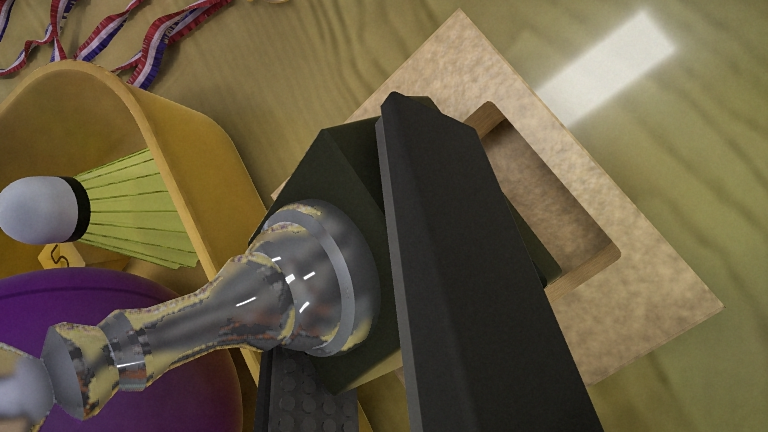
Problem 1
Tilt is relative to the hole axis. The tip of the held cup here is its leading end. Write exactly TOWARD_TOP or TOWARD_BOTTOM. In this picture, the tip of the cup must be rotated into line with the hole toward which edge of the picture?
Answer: TOWARD_BOTTOM
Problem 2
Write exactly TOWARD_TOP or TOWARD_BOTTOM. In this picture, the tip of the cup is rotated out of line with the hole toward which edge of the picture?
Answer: TOWARD_TOP
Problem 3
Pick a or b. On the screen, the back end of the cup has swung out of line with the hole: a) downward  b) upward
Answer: a
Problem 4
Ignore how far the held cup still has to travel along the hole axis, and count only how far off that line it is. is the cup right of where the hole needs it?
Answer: no
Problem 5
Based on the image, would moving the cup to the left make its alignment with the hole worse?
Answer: Yes
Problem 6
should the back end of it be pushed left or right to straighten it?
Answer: right
